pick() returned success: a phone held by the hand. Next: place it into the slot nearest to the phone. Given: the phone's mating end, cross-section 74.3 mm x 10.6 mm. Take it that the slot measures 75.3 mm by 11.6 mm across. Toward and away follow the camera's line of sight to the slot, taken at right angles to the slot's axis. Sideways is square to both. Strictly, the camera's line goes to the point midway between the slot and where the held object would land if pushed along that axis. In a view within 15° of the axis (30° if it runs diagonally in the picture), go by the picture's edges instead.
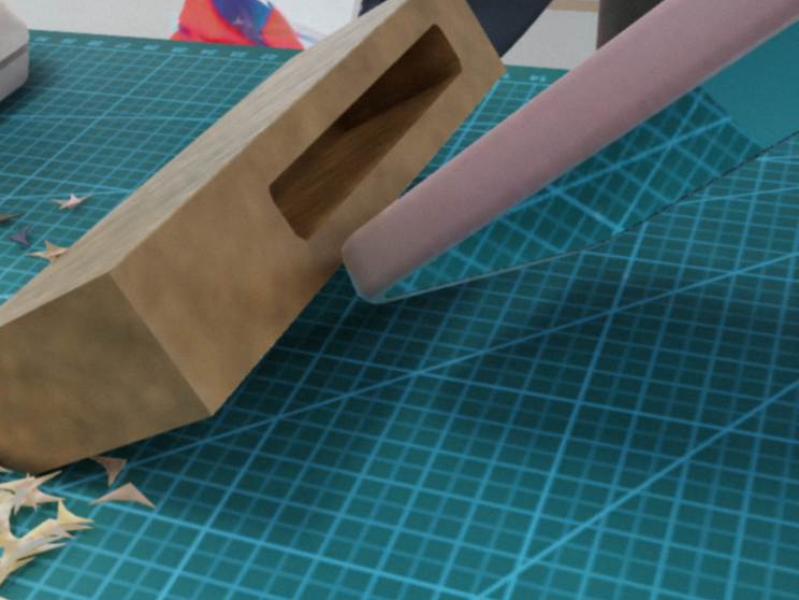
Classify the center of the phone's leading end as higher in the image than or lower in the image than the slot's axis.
lower

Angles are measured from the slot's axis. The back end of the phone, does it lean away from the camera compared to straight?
No

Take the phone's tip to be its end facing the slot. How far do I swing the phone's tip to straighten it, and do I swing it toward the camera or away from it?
8°, toward the camera

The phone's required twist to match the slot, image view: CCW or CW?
CCW

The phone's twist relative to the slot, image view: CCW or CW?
CW

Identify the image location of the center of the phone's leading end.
(470,254)

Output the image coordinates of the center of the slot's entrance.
(376,121)

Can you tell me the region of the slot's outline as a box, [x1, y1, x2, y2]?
[265, 21, 464, 245]

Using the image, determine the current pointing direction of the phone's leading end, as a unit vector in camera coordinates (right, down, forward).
[-0.51, 0.35, 0.79]

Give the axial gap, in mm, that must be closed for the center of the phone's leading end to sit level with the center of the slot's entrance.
7.5 mm

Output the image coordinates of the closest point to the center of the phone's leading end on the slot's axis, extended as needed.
(407,106)

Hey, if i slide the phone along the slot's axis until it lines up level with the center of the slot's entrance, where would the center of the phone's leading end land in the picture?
(439,266)

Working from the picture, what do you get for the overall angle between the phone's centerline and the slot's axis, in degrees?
12 deg
